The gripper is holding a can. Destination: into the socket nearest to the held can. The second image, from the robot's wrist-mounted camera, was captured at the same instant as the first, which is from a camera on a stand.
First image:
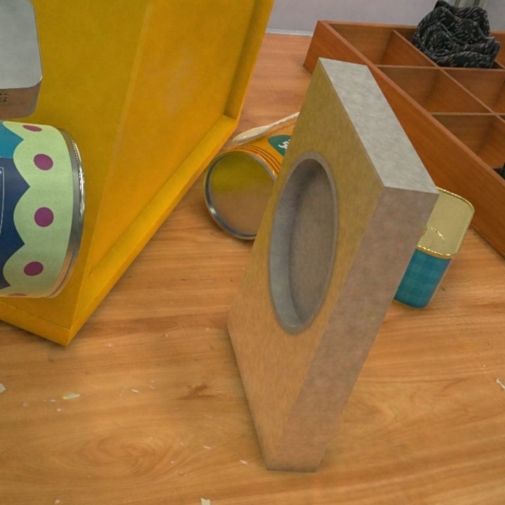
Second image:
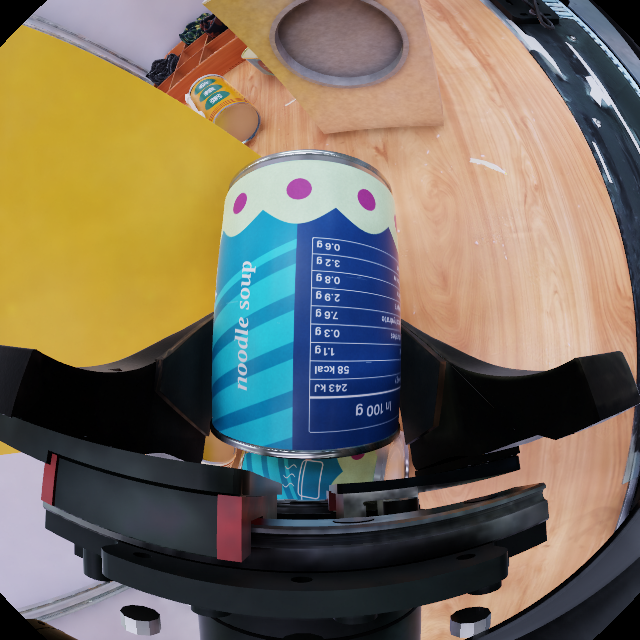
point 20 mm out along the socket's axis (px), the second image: [335, 61]
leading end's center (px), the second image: [310, 199]
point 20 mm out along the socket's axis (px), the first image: [265, 238]
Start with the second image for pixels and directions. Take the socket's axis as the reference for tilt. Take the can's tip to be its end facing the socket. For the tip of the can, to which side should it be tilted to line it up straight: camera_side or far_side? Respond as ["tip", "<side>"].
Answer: ["tip", "camera_side"]
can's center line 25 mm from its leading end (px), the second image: [308, 244]
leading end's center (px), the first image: [55, 213]
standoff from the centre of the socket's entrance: 131 mm
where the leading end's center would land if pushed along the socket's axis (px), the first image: [300, 241]
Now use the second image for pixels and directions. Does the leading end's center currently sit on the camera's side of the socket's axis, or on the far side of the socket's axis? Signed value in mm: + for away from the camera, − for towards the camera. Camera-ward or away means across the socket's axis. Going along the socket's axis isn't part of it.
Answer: -1
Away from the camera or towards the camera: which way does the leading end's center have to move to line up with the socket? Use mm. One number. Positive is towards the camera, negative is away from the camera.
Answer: -1
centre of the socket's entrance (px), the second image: [338, 45]
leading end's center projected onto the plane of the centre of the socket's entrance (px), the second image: [338, 44]
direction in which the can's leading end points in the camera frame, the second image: [0.02, -0.99, 0.11]
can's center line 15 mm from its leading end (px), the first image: [25, 210]
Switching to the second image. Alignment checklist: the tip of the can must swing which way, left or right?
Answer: right
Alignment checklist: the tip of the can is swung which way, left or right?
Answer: left
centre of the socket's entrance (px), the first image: [300, 242]
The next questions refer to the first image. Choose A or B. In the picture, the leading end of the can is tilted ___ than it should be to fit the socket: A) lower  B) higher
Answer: B
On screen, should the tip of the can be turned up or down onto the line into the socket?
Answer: down
